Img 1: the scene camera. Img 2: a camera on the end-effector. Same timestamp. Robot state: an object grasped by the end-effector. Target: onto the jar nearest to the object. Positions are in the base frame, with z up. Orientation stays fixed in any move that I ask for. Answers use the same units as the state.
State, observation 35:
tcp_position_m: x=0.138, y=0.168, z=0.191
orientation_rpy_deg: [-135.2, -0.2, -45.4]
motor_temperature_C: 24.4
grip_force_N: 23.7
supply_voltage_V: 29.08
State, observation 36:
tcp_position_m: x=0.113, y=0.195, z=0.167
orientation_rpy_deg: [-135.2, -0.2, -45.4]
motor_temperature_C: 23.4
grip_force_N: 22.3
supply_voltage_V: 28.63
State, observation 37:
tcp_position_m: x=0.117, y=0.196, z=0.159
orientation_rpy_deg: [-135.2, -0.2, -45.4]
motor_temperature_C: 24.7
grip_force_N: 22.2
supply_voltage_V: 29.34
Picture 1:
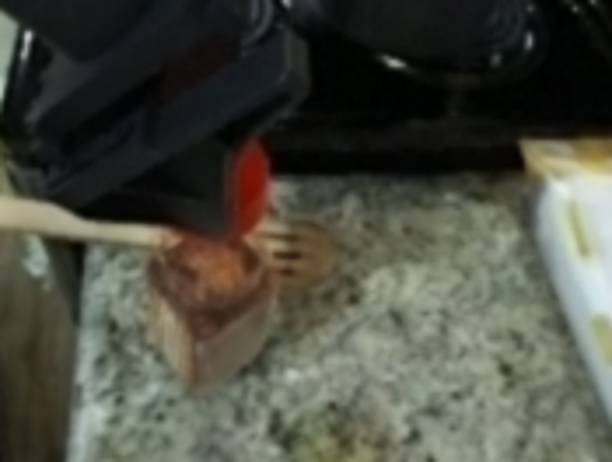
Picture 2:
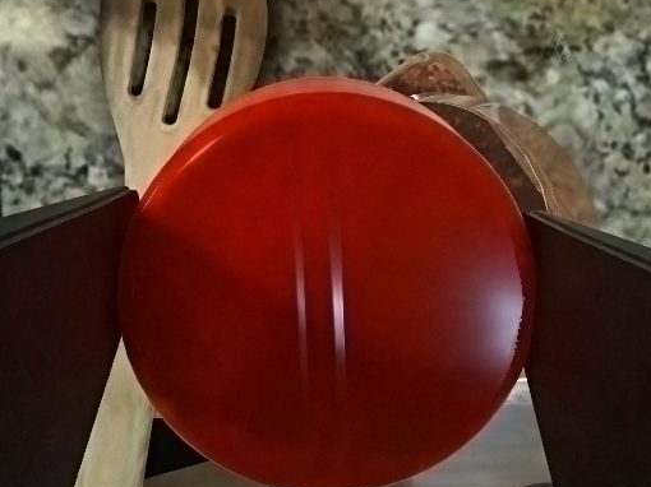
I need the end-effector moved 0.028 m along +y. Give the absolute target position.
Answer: x=0.117, y=0.224, z=0.159
